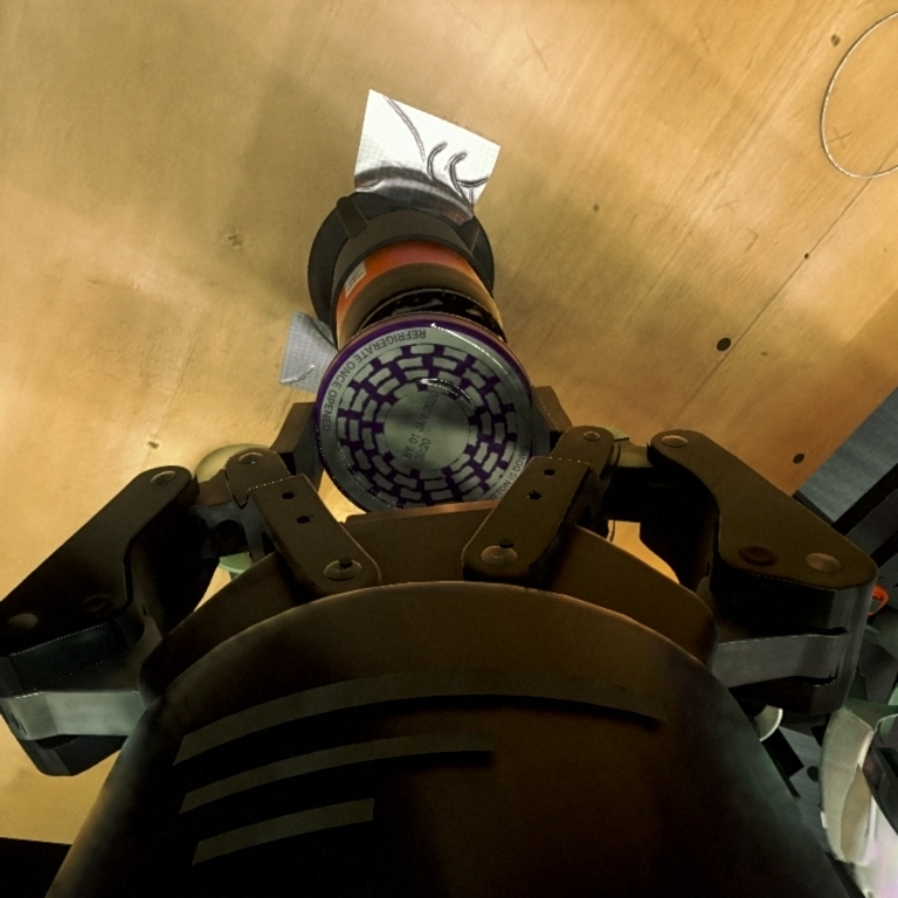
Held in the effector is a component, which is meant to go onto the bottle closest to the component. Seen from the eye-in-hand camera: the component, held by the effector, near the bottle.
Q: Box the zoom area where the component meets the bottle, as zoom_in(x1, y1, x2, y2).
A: zoom_in(210, 140, 640, 570)
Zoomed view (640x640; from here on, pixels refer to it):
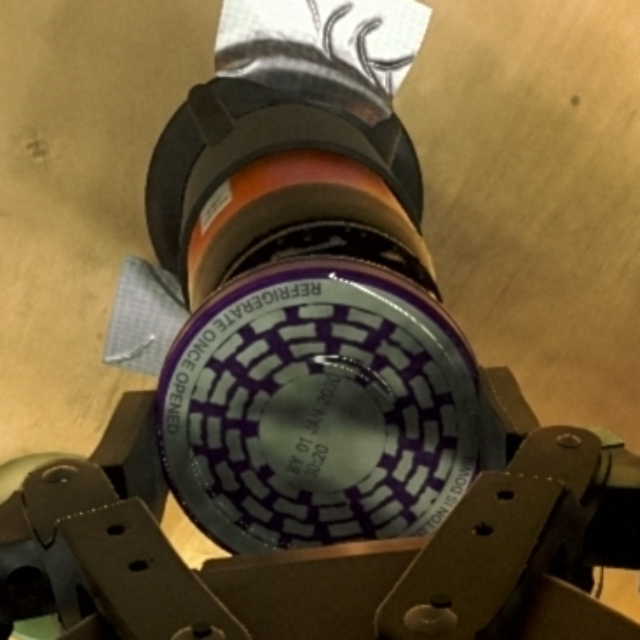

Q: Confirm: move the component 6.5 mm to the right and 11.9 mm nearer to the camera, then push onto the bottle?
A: Not yet. That move goes the wrong way. Tilt the component's tail end 4° to the right and 10° further from the camera, pivoting on its leading end. Move the component 6.5 mm to the right and 11.9 mm further from the camera. Then slide it straight on.
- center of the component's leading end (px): (322, 420)
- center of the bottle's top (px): (333, 359)
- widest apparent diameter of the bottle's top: 234 px
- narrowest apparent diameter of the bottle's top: 208 px
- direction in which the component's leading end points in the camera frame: [-0.04, -0.40, 0.92]
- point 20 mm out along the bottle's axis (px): (345, 395)
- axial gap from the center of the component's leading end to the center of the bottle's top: 49.0 mm
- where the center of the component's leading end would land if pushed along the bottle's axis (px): (296, 325)
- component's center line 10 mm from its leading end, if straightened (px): (328, 445)
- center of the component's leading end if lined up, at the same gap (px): (366, 458)
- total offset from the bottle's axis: 13.5 mm
